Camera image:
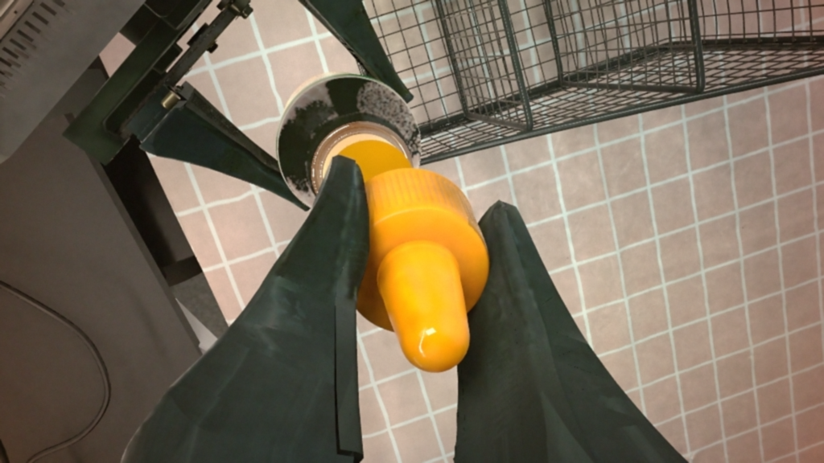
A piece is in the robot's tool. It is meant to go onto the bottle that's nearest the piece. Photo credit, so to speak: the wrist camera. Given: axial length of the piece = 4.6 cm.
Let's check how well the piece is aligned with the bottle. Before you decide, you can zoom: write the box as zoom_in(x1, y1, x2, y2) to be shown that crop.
zoom_in(180, 63, 580, 463)
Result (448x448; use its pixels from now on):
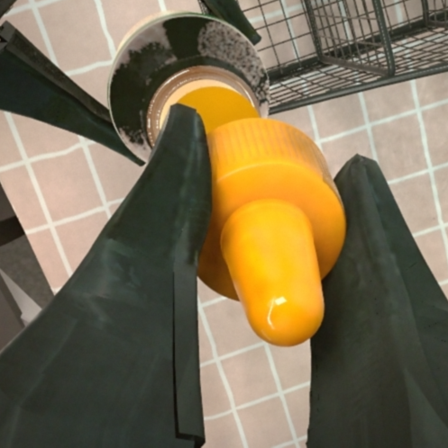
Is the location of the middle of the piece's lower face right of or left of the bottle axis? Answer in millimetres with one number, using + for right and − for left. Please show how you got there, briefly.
Leading end at [253, 189], bottle at [213, 137]
Gap along the axis ≈ 33.9 mm
Pushed straight on, it lands at [230, 154]
Its miss has a component of 17.0 px right
Scale that way ≈ 3.96 px/mm
Offset = 17.0 / 3.96 = 4.3 mm
Final answer: +4.3
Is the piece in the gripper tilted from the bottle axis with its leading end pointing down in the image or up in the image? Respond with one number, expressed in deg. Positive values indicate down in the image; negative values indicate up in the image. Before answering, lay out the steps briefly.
Leading end at [253, 189]
30 mm back along its center line: [273, 269]
If it were straight, that would be at [285, 238]
The difference has a component of 31.0 px down in the image
At about 5.72 px/mm, that's 31.0 / 5.72 = 5.4 mm
Its back end leans asin(5.4 / 30) = 10° that way, so its leading end points up in the image
Final answer: -10
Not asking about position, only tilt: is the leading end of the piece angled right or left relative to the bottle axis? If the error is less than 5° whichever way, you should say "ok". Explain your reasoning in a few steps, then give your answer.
Leading end at [253, 189]
30 mm back along its center line: [273, 269]
If it were straight, that would be at [285, 238]
The difference has a component of 10.8 px left
At about 5.99 px/mm, that's 10.8 / 5.99 = 1.8 mm
Its back end leans asin(1.8 / 30) = 3° that way, so its leading end points right
Final answer: ok
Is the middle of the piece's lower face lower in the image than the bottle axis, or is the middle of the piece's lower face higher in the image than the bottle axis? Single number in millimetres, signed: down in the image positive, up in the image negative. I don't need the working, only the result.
+4.5
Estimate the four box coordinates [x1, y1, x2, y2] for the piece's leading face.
[175, 116, 329, 256]
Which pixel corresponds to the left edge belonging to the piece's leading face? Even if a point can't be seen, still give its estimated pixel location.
[175, 191]
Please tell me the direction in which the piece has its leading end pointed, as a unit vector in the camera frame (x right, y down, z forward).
[-0.12, -0.44, 0.89]
